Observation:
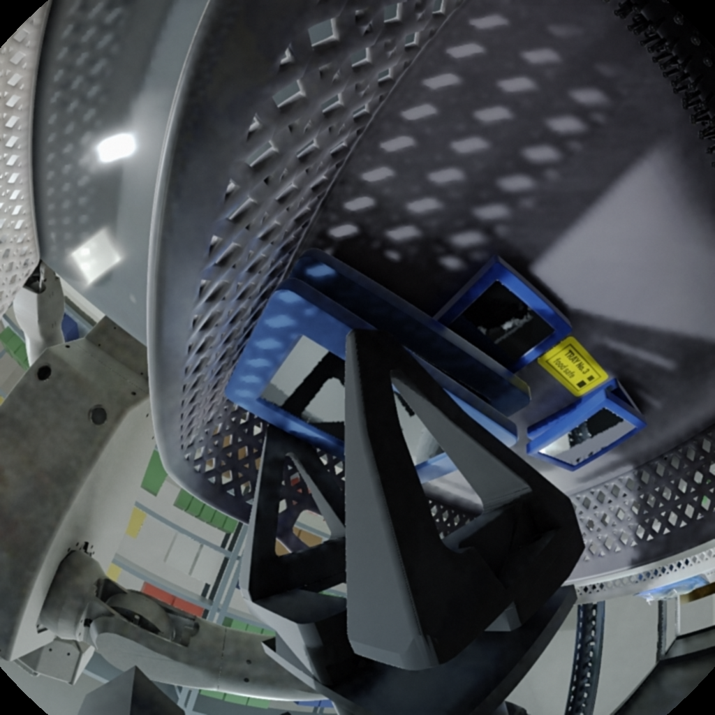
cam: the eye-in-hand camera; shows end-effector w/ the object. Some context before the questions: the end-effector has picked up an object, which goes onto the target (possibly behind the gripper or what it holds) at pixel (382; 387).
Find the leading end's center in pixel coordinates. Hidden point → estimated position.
x=366, y=407
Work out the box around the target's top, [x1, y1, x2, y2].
[247, 250, 536, 463]
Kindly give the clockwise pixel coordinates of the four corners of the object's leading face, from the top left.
x=287, y=269, x=522, y=426, x=408, y=478, x=227, y=384
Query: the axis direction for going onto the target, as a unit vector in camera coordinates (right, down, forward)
[0.23, -0.69, 0.69]
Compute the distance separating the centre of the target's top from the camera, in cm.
13.4 cm
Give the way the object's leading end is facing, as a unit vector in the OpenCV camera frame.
[0.21, -0.69, 0.69]
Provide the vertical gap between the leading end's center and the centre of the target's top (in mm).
9.3 mm
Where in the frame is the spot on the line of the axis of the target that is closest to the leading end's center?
x=377, y=405
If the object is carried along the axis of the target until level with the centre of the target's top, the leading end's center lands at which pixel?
x=371, y=390
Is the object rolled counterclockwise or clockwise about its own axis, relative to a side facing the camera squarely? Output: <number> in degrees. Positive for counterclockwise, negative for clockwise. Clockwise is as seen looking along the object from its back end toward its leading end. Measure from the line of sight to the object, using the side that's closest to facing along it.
-26
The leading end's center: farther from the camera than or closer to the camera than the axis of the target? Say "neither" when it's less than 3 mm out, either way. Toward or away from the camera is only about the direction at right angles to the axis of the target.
Farther
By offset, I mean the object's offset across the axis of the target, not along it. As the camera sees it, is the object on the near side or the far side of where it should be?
the far side
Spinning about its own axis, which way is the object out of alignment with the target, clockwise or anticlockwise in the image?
It's out clockwise.
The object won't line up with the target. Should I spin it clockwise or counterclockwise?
Spin it 4° counterclockwise.
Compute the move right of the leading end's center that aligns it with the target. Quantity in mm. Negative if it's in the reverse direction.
+4.0
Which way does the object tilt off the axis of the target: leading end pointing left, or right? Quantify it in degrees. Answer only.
Left, 1 degree
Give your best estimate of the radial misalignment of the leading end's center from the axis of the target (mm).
5.5 mm
